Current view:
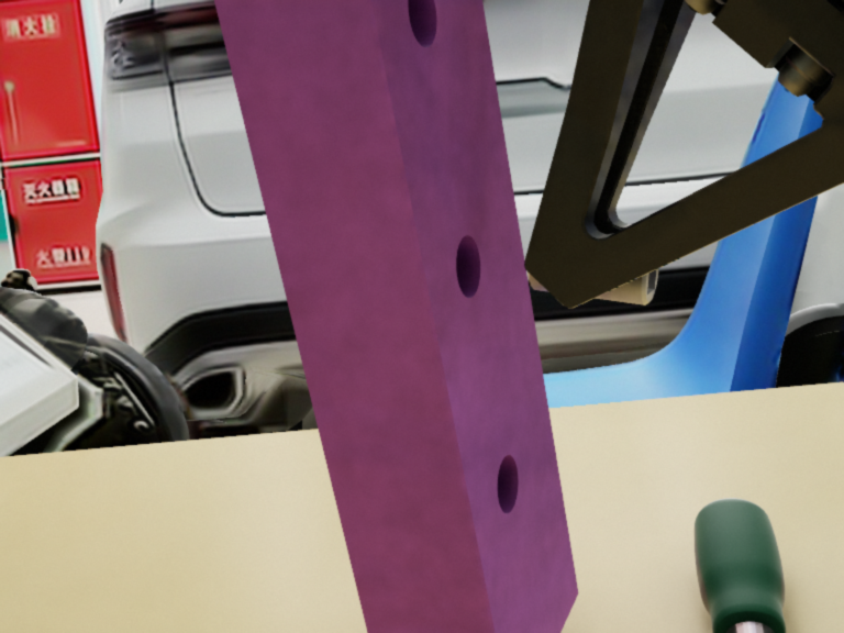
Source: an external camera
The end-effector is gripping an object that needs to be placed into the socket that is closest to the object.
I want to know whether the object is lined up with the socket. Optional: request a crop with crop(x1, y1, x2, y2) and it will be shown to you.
crop(440, 170, 750, 480)
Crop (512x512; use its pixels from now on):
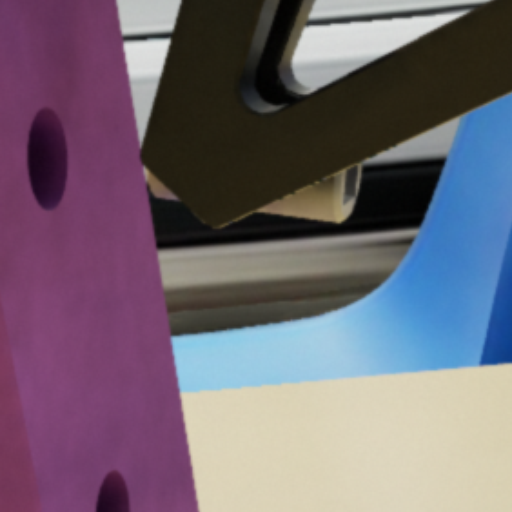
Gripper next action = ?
Swing the object's rear end 9° toward the top of the picture, pivoting on its leading end. Move the object 0.7 mm toward the bottom of the picture and 2.2 mm away from the viewer. Then guide it straight in.
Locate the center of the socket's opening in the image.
(48, 159)
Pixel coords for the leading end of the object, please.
(160, 149)
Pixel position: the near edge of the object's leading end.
(145, 150)
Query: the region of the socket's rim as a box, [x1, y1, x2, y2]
[27, 107, 67, 210]
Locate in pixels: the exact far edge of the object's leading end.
(174, 149)
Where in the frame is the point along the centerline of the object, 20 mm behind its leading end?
(318, 170)
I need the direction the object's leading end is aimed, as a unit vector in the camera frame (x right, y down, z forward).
[-0.91, -0.14, 0.38]
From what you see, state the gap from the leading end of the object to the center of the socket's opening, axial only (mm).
15.9 mm
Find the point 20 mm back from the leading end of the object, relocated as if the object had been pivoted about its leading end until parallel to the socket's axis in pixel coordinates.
(318, 144)
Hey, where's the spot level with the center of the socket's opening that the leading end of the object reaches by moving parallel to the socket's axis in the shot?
(41, 153)
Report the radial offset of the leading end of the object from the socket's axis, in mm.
2.3 mm
